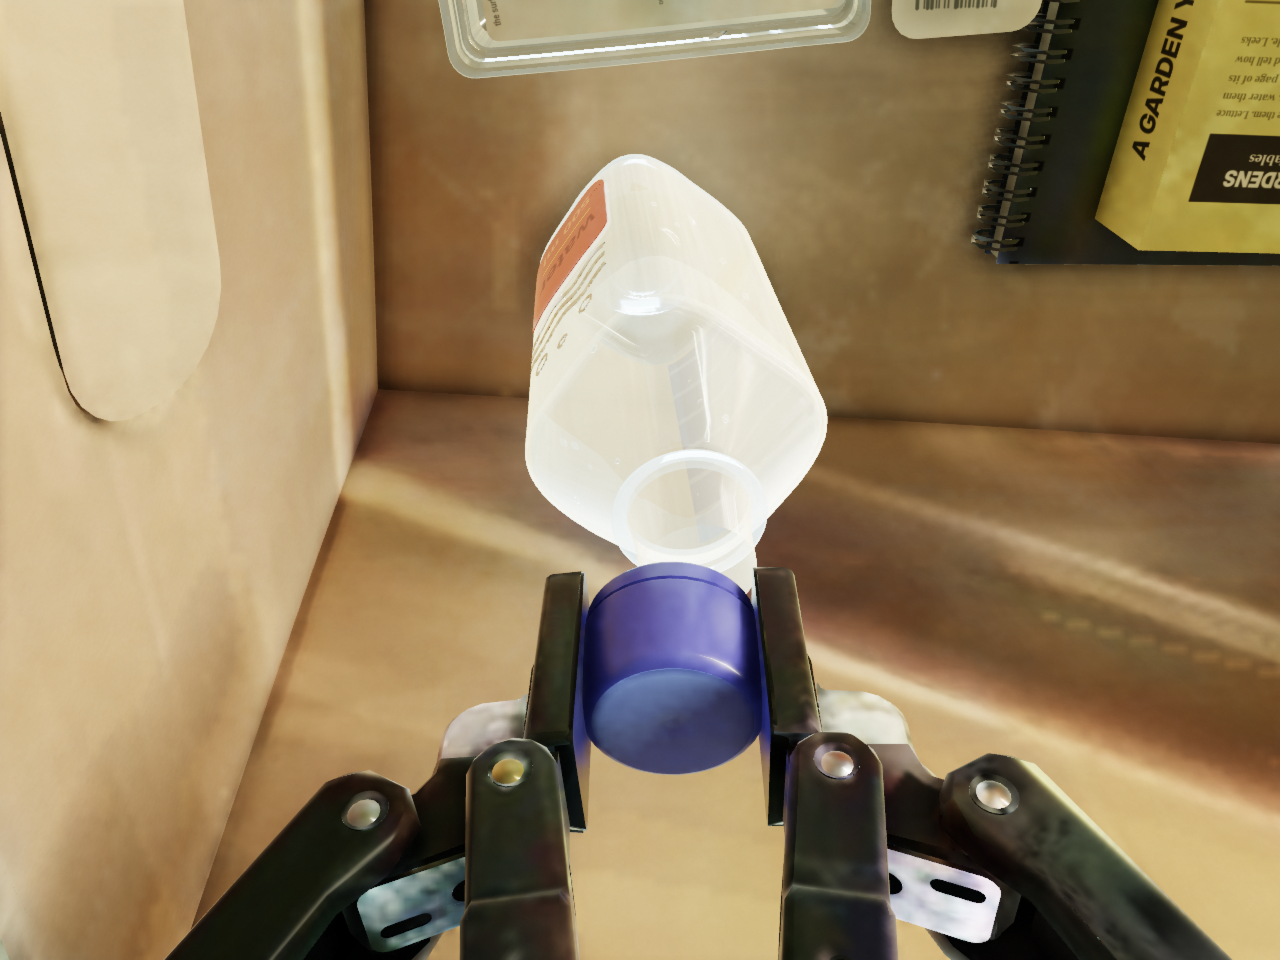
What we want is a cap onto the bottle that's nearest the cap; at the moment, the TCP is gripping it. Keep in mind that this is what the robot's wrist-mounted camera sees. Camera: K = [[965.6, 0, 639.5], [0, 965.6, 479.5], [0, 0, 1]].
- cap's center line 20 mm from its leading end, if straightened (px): (682, 709)
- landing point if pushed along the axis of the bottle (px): (660, 542)
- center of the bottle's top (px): (699, 572)
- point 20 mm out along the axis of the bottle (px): (711, 643)
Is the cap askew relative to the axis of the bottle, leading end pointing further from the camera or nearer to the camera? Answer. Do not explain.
nearer
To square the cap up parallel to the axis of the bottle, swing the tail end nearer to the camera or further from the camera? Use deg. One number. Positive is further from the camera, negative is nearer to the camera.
-3
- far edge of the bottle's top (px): (705, 616)
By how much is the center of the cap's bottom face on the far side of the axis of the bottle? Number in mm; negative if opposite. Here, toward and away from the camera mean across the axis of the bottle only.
-8.8
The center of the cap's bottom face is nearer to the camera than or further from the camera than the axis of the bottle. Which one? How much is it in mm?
nearer, 8.8 mm
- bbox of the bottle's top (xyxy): [641, 526, 757, 616]
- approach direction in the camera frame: [-0.06, -0.55, 0.83]
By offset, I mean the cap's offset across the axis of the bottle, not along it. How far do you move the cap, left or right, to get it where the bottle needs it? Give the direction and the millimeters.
6.5 mm right
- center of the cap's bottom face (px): (671, 622)
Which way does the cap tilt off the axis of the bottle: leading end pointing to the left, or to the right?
right
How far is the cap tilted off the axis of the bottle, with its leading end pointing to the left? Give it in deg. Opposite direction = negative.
-5
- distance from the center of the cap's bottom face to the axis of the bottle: 11.0 mm
